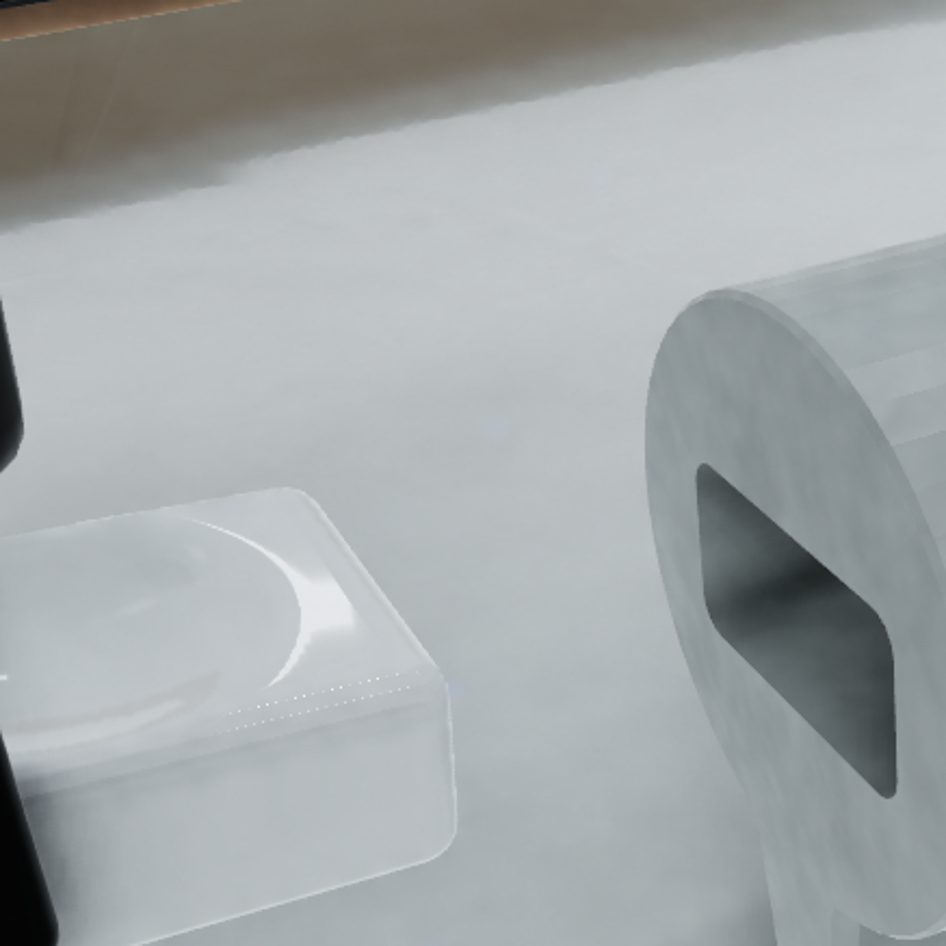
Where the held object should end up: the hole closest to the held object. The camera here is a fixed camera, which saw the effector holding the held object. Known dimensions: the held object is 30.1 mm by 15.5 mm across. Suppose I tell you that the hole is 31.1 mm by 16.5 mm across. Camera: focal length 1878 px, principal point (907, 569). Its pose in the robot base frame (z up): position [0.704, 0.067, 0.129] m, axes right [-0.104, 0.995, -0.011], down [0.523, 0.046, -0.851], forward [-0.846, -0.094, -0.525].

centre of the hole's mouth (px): (790, 623)
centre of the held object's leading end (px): (387, 658)
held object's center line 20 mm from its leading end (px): (87, 726)
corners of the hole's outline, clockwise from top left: (692, 450), (894, 626), (897, 813), (705, 620)
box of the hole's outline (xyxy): [692, 450, 897, 813]
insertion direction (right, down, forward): [0.85, -0.29, 0.45]
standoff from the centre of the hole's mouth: 29.8 mm
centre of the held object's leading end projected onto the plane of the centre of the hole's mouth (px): (761, 539)
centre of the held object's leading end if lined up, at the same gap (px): (419, 750)

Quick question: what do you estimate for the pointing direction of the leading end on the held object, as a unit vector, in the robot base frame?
[-0.63, 0.77, -0.11]

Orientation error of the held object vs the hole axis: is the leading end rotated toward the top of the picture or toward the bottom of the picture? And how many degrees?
down, 5 degrees

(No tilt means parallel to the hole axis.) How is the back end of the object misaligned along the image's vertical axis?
Tilted up

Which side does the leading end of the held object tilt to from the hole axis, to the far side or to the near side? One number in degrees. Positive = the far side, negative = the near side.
5

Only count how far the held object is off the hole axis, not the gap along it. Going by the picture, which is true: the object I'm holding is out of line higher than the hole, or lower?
higher

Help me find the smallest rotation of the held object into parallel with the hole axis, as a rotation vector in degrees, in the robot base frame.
[5, 4, -1]

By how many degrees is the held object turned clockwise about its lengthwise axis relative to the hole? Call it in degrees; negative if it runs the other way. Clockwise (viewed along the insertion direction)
2
